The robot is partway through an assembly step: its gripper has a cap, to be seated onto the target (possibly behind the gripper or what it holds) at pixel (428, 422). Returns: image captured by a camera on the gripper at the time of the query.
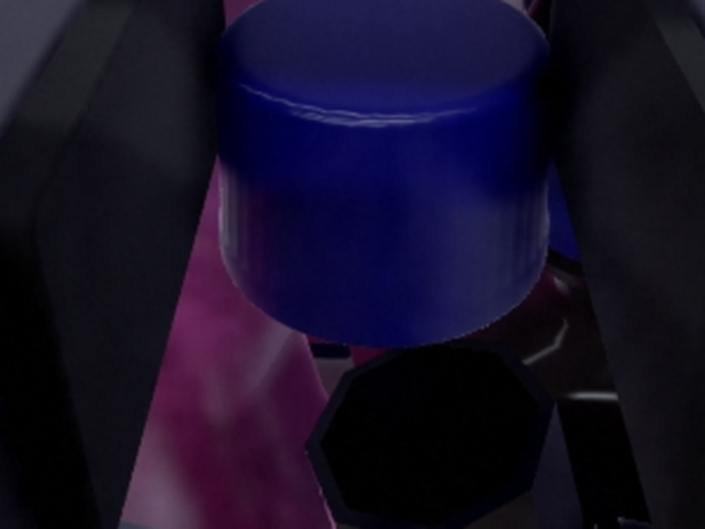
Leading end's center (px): (383, 227)
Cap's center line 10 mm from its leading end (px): (382, 129)
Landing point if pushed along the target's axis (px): (430, 388)
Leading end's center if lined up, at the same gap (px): (378, 256)
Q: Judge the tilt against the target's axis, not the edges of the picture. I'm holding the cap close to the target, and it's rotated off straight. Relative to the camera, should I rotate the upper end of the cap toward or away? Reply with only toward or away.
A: away
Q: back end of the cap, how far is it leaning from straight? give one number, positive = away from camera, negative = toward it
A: -5°
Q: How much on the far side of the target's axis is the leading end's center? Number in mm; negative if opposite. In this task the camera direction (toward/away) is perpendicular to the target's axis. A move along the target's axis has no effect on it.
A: 3.8
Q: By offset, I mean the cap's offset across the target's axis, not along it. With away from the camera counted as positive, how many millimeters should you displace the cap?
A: -3.8 mm
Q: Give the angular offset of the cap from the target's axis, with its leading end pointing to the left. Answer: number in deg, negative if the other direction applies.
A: 13
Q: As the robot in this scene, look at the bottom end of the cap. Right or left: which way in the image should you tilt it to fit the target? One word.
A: right
